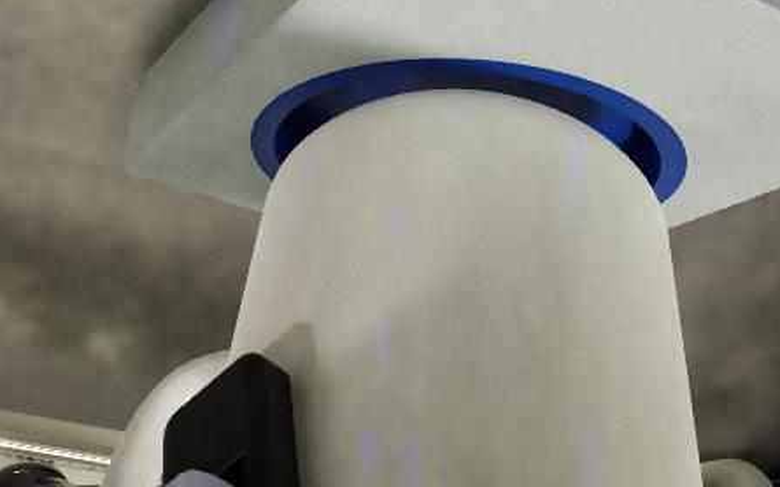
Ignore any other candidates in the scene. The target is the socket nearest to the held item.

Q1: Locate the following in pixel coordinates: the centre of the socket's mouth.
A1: (463, 166)
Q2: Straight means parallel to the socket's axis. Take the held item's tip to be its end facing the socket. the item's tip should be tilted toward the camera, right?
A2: yes
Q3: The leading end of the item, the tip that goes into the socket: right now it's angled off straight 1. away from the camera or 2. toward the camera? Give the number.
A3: 1
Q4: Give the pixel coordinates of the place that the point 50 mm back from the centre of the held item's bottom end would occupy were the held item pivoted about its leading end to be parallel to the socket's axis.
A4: (446, 473)
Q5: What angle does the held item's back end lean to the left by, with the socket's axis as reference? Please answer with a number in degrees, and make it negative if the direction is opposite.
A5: 1
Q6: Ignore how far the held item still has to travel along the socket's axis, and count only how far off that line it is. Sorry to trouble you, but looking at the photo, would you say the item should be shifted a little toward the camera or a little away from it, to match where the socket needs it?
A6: away
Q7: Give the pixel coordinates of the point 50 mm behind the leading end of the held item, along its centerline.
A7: (444, 431)
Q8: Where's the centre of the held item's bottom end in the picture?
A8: (460, 233)
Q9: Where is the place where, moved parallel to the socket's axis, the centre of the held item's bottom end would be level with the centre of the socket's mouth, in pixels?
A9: (465, 157)
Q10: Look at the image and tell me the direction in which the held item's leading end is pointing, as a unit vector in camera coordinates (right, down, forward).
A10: [0.15, -0.65, 0.75]
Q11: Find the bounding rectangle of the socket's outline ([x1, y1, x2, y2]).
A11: [273, 72, 661, 236]
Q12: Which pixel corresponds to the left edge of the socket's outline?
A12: (275, 154)
